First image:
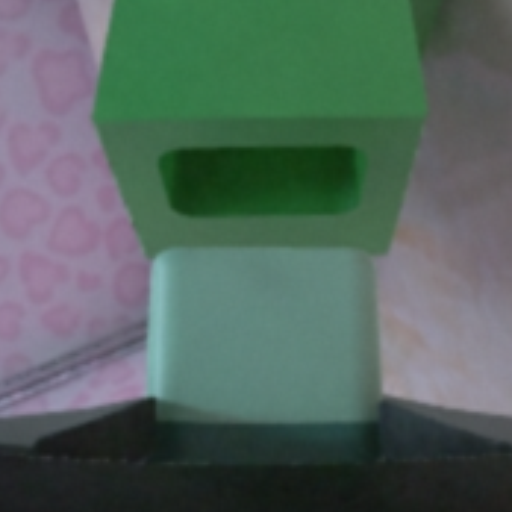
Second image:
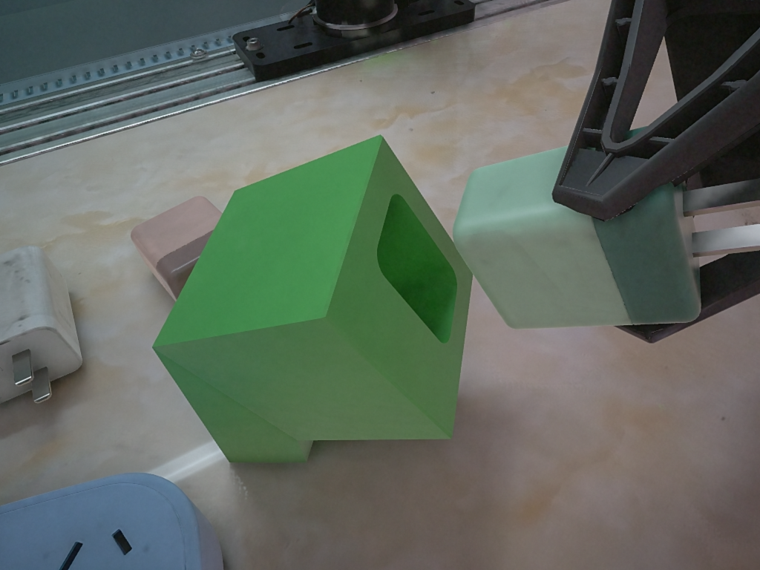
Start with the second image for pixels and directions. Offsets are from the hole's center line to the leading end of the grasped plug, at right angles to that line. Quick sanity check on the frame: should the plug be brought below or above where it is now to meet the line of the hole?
Below
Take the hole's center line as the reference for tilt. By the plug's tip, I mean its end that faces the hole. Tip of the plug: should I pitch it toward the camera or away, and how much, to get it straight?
Toward, 5°
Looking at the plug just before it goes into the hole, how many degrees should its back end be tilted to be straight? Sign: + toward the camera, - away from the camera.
-5°
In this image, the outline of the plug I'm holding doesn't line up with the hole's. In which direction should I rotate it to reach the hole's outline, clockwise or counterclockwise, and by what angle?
Counterclockwise, 2°.
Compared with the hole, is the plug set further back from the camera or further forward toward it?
Further back
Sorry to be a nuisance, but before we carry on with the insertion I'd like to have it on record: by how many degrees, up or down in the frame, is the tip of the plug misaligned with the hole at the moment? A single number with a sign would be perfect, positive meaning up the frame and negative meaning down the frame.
+4°
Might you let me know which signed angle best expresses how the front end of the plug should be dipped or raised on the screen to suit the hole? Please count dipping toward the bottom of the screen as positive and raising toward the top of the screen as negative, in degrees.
+4°
